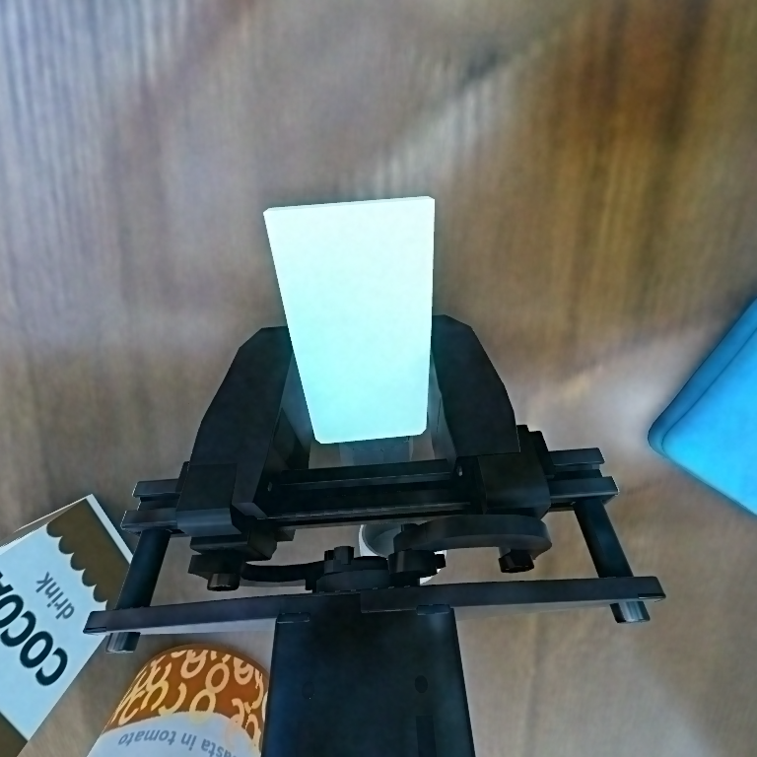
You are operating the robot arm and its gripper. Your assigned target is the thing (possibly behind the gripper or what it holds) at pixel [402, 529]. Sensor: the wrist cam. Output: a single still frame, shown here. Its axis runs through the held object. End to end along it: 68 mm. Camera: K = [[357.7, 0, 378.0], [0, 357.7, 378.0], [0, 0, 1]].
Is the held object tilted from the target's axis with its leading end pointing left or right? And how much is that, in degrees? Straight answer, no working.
0°

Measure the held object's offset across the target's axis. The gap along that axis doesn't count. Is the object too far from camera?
Yes

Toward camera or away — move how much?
3 mm toward the camera.
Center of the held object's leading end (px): (377, 455)
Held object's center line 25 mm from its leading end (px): (370, 376)
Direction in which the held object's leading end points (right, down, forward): [0.08, 0.96, 0.28]

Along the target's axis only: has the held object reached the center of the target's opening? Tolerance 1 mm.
No
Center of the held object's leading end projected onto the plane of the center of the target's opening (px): (383, 524)
